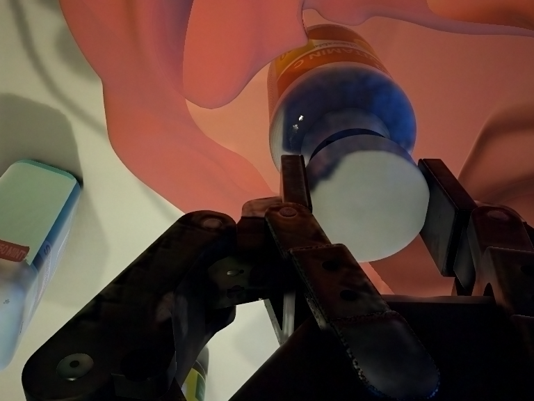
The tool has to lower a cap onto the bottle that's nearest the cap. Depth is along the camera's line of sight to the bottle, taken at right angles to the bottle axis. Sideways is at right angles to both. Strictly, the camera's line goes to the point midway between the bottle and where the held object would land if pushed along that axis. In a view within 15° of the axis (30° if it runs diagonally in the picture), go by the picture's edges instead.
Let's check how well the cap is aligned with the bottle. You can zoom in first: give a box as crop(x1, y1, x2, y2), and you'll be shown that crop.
crop(280, 120, 450, 290)
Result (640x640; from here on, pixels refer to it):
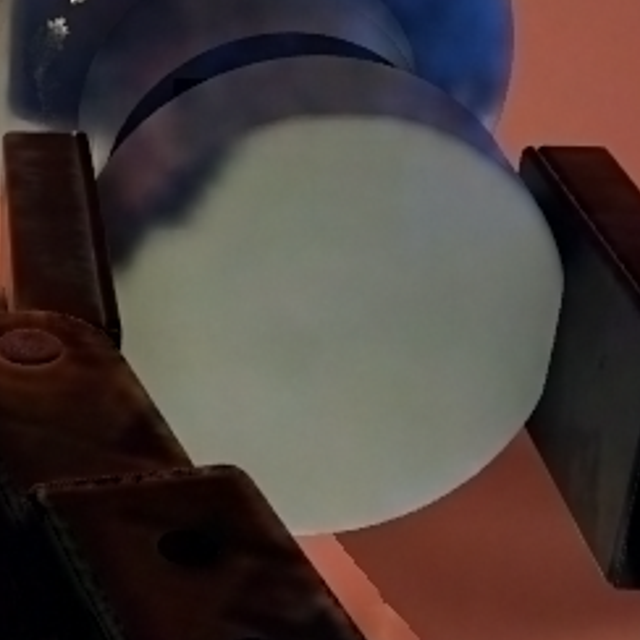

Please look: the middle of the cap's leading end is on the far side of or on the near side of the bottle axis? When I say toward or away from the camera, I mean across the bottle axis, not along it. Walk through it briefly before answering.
Leading end at (297, 270), bottle at (274, 189)
Gap along the axis ≈ 11.0 mm
Pushed straight on, it lands at (275, 207)
Its miss has a component of 18.0 px to the far side
Scale that way ≈ 9.4 px/mm
Offset = 18.0 / 9.4 = 1.9 mm
So: far side

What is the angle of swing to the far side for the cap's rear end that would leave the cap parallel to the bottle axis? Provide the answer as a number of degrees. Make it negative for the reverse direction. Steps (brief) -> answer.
If it were straight, the cap would be seen about 33° from end-on
It's seen about 29° from end-on
Its rear end leans 33 - 29 = 4° to the near side, so its leading end points to the far side
So: 4
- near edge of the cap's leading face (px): (228, 71)
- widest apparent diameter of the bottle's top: 349 px
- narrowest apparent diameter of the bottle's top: 292 px
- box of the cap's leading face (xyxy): [70, 56, 526, 461]
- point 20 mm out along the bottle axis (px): (315, 306)
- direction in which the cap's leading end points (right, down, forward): [-0.01, -0.47, 0.88]
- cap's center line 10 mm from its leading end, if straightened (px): (318, 333)
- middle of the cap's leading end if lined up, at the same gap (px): (295, 250)
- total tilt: 4°
